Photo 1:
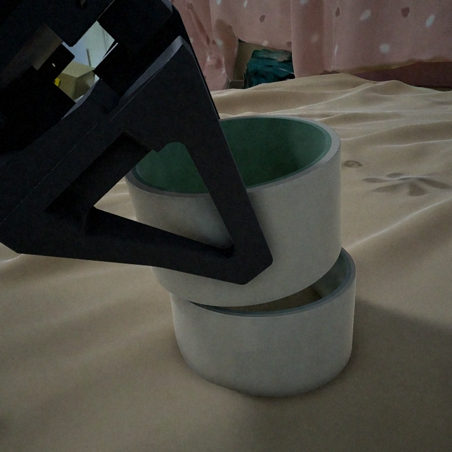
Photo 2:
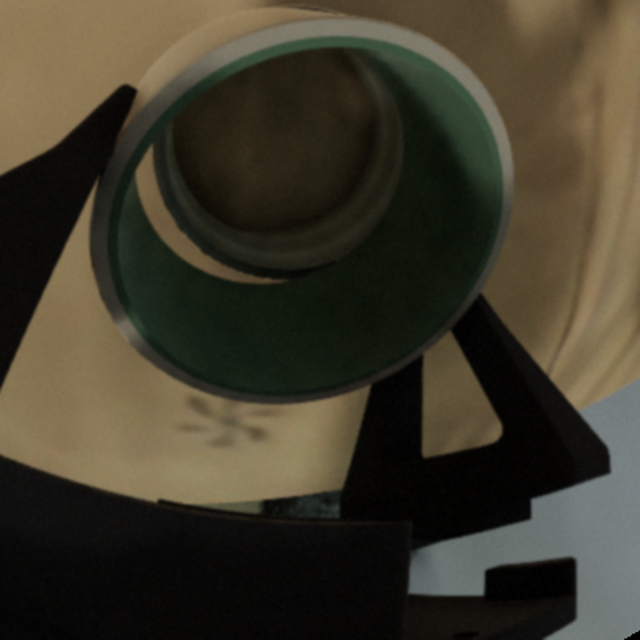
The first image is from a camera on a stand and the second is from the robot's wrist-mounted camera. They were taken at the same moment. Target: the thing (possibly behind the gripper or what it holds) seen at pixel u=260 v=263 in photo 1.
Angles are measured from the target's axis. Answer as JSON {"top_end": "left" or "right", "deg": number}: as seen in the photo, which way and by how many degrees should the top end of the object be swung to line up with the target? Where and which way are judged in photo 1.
{"top_end": "right", "deg": 4}

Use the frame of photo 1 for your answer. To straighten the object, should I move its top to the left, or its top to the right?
Top to the right

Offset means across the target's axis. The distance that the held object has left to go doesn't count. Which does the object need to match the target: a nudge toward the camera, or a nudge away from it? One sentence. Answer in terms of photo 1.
It needs a nudge toward the camera.

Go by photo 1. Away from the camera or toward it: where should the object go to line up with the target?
Toward it

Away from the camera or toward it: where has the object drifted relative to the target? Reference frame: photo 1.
Away from it

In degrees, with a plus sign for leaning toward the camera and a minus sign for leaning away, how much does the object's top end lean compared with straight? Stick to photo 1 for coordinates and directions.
+7°

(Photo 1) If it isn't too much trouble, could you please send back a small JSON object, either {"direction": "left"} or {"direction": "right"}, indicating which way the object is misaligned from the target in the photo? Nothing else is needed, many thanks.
{"direction": "left"}

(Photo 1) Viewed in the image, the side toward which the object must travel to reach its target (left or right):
Right
